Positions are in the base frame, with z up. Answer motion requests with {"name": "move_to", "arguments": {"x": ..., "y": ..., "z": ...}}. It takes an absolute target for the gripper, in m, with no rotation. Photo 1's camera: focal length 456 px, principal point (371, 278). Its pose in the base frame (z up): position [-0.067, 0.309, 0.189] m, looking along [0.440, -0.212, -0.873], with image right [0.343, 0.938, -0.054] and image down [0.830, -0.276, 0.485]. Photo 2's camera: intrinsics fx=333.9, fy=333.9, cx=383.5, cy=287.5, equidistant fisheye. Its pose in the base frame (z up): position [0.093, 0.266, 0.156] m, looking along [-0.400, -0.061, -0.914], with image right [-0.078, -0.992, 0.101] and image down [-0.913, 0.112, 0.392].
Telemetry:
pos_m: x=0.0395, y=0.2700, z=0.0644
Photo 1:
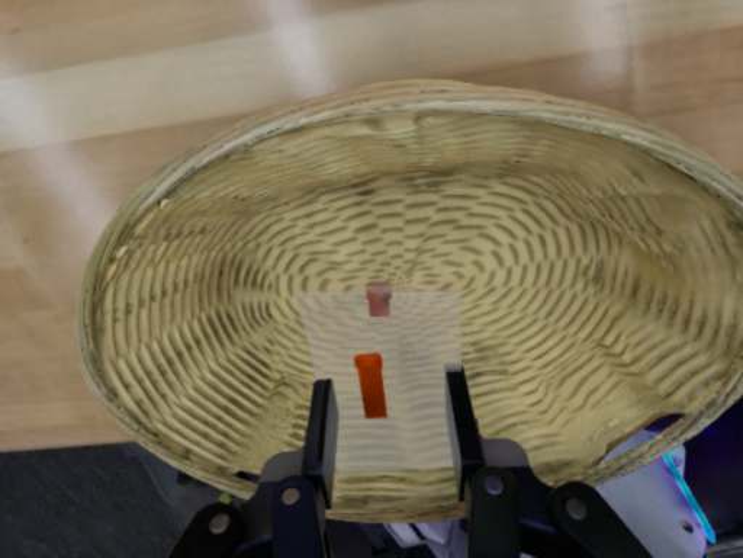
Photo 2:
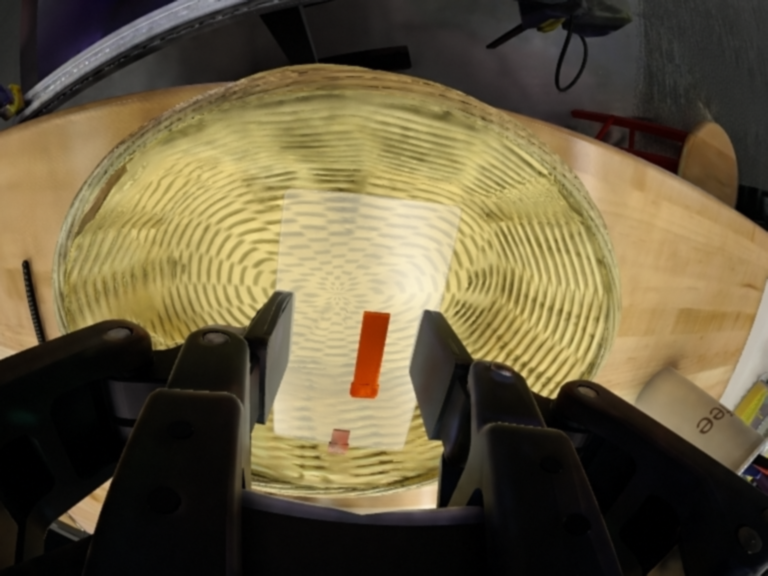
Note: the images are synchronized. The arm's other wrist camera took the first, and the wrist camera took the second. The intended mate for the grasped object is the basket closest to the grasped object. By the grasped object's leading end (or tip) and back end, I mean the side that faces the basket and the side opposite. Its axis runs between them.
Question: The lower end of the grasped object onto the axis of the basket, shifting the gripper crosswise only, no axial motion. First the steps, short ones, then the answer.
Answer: Now at x=0.0395, y=0.2700, z=0.0644
Move by x=-0.0101, y=0.0075, z=0.0000
x: 0.0395 - 0.0101 = 0.0294
y: 0.2700 + 0.0075 = 0.2775
z: 0.0644 + 0.0000 = 0.0644
=> {"name": "move_to", "arguments": {"x": 0.0294, "y": 0.2775, "z": 0.0644}}

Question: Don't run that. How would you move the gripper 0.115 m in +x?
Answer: {"name": "move_to", "arguments": {"x": 0.1545, "y": 0.2700, "z": 0.0644}}
